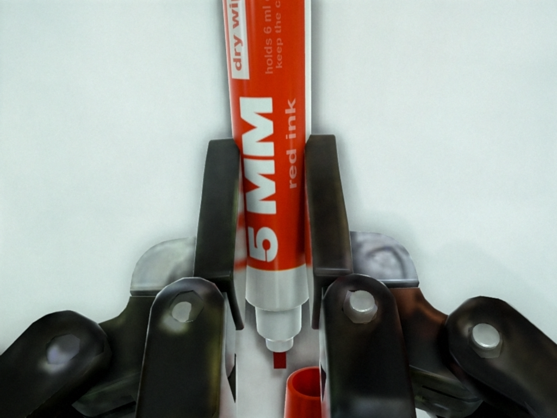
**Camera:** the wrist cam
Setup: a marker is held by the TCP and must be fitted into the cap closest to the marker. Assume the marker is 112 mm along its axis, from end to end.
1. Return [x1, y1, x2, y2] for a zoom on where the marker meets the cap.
[180, 228, 370, 418]
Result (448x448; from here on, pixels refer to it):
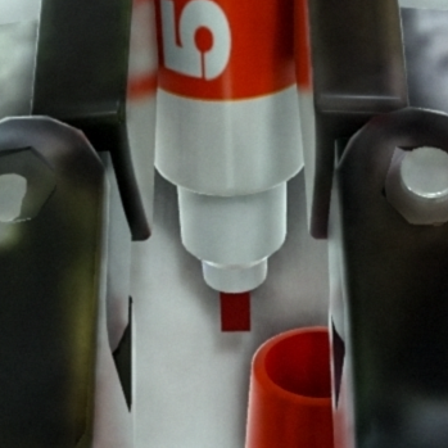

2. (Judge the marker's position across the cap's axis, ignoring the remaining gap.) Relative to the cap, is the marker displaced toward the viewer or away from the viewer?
Away from the viewer

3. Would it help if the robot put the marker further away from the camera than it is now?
No

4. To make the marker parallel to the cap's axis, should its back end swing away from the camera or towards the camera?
away

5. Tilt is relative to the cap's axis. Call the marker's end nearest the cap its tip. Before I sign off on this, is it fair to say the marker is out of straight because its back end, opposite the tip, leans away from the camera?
No
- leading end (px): (236, 323)
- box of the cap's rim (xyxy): [264, 332, 376, 397]
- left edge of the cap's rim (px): (264, 364)
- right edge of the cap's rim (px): (376, 362)
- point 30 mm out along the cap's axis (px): (317, 104)
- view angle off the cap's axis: 56°
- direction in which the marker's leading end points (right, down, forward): [0.03, 0.94, 0.34]
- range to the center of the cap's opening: 13.8 cm
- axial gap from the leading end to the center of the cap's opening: 3.2 mm
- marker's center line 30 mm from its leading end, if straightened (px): (228, 66)
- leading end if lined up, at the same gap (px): (319, 337)
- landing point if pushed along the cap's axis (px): (237, 348)
